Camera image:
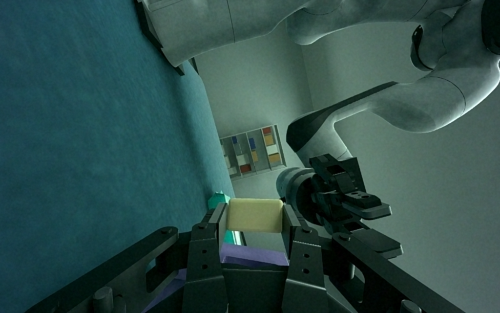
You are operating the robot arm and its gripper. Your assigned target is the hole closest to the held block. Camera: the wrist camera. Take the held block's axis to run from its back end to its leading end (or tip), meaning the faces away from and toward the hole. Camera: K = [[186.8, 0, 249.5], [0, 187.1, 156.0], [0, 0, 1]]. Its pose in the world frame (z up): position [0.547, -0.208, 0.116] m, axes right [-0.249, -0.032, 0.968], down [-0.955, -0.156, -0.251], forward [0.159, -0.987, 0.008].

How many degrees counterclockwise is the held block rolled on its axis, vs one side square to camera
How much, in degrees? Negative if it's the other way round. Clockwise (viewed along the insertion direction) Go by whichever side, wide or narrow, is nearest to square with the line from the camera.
-6

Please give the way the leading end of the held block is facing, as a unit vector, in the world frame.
[-0.96, 0.05, -0.27]

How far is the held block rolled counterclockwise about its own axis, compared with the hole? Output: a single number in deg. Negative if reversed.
-8

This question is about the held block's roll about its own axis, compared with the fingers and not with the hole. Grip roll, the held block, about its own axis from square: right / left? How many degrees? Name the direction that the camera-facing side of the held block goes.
Left, 6 deg

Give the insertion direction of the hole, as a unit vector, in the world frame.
[-0.91, -0.11, -0.41]

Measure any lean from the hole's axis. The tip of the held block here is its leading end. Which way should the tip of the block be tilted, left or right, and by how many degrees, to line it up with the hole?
Left, 9 degrees

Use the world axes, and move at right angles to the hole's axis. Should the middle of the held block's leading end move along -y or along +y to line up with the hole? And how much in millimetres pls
0 mm

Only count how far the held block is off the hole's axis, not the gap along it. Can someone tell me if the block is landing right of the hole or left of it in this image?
It's landing left of it.

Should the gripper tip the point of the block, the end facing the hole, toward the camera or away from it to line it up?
Away from it

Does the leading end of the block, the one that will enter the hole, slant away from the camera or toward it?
toward

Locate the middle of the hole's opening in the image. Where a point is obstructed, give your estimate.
[251, 265]

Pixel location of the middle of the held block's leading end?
[254, 230]

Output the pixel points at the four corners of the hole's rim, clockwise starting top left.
[224, 255], [278, 264], [282, 277], [221, 267]

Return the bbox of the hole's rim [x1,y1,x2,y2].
[221, 255, 282, 277]

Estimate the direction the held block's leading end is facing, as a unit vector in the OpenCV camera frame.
[-0.02, 0.98, -0.21]

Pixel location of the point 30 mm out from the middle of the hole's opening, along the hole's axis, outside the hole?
[257, 227]

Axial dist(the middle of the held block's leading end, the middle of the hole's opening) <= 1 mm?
No

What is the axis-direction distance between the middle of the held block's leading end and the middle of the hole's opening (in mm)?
27 mm

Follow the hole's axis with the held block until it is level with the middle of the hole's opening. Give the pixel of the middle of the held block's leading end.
[248, 265]
